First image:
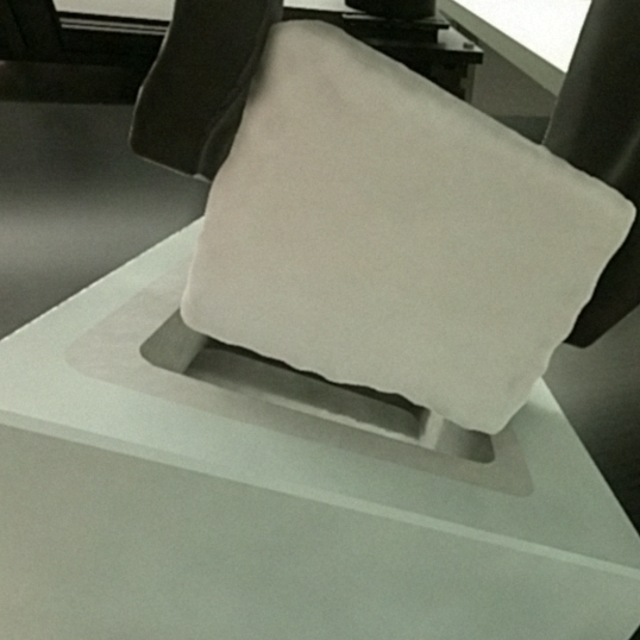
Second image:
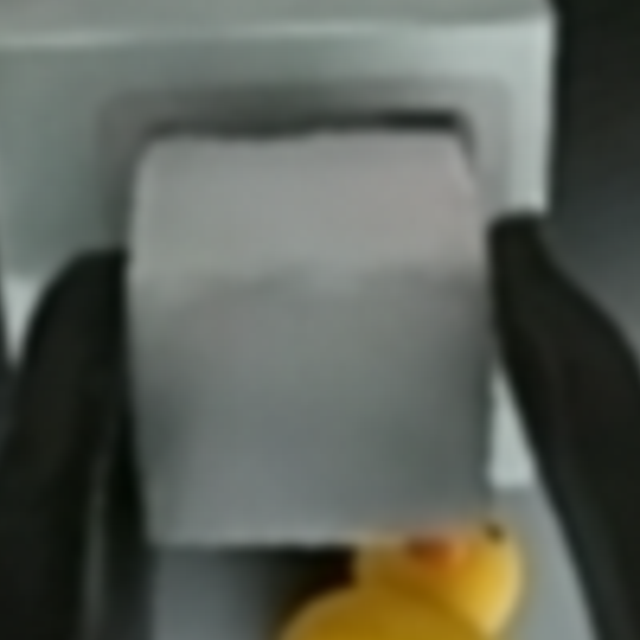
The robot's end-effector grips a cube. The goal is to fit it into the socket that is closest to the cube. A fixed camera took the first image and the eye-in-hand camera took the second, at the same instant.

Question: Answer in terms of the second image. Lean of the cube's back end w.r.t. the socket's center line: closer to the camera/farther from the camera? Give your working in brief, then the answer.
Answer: If it were straight, the cube would be seen about 37° from end-on
It's seen about 30° from end-on
Its back end leans 37 - 30 = 7° closer to the camera, so its leading end points farther from the camera
Answer: Closer

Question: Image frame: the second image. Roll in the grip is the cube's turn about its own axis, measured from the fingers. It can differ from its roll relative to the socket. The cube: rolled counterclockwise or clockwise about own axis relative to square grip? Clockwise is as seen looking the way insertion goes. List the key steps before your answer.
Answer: Across its leading end, its midline runs from [146, 268] to [456, 261]
Square in the fingers, that would run from [148, 285] to [455, 244]
So it's rolled about 7° clockwise
Answer: Clockwise

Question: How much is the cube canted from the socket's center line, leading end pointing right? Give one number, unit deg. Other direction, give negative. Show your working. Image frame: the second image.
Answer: Leading end at [301, 265]
20 mm back along its center line: [305, 368]
If it were straight, that would be at [307, 390]
The difference has a component of 1.1 px left
At about 10.37 px/mm, that's 1.1 / 10.37 = 0.1 mm
Its back end leans asin(0.1 / 20) = 0° that way
Answer: 0

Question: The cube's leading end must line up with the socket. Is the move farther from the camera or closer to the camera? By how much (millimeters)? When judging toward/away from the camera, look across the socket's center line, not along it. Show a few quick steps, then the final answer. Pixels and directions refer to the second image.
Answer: The second image: leading end at [301, 265], socket at [307, 251]
The first image: leading end at [368, 317], socket at [348, 343]
Let g be the gap along the axis, d the offset away from the second image's camera, and s the offset to the right in the second image
s ≈ -0.8 mm
In the second image it looks 1.4 mm out along the axis: 0.59 g + 0.81 d = 1.4
In the first image it looks 3.8 mm out along the axis: 0.91 g + 0.4 d - 0.05 s = 3.8
Solving: g = 5.0 mm, d = -1.9 mm
Answer: Farther, 1.9 mm
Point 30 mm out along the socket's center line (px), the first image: [448, 117]
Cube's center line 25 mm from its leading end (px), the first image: [461, 125]
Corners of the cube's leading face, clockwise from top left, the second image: [139, 131], [459, 123], [455, 390], [156, 398]
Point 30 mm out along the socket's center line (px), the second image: [318, 441]
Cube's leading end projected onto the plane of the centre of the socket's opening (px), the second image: [300, 238]
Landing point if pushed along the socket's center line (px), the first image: [353, 351]

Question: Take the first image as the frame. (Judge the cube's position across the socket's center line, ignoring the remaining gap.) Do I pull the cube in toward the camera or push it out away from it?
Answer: Push it out away from the camera, 1.7 mm.
